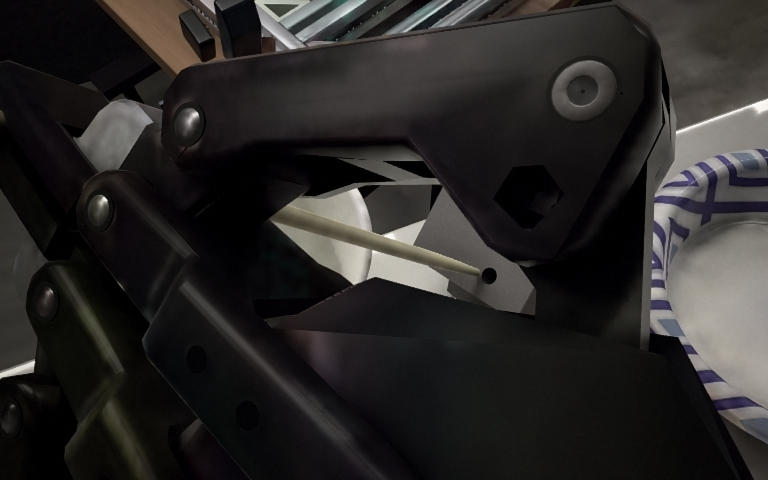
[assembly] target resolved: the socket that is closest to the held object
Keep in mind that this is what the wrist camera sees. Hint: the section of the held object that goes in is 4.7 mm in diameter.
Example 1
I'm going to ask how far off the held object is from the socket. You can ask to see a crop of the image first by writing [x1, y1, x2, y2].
[430, 210, 530, 310]
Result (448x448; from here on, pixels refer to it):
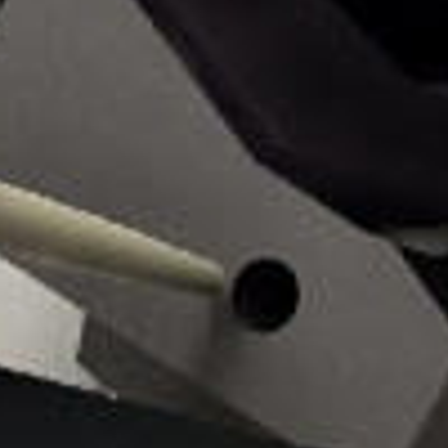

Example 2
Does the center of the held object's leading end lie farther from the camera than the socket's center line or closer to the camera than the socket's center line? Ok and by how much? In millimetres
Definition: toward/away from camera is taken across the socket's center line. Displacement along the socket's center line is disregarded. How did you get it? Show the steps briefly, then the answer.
Leading end at (212, 281), socket at (264, 295)
Gap along the axis ≈ 2.1 mm
Pushed straight in, it lands at (224, 284)
Its miss has a component of 41.4 px farther from the camera
Scale that way ≈ 10.37 px/mm
Offset = 41.4 / 10.37 = 4.0 mm
Answer: 4.0 mm farther
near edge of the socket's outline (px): (298, 305)
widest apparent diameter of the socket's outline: 77 px
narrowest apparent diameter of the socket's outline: 69 px
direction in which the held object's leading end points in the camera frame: [0.60, 0.19, 0.78]
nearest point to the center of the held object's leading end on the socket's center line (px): (253, 292)
